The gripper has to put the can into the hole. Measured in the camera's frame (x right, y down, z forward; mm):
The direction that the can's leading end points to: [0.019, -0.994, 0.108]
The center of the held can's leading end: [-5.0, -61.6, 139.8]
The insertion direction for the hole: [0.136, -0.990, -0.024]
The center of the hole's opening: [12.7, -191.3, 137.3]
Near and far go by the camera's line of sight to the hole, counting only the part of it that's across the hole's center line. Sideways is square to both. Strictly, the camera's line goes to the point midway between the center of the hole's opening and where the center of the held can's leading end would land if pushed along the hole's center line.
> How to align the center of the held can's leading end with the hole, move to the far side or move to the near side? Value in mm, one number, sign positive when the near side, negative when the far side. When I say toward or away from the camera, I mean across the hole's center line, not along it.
-0.7

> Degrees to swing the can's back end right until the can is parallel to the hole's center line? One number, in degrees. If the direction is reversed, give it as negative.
-6.0

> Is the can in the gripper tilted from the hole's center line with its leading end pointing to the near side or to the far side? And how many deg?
8.3 deg to the far side
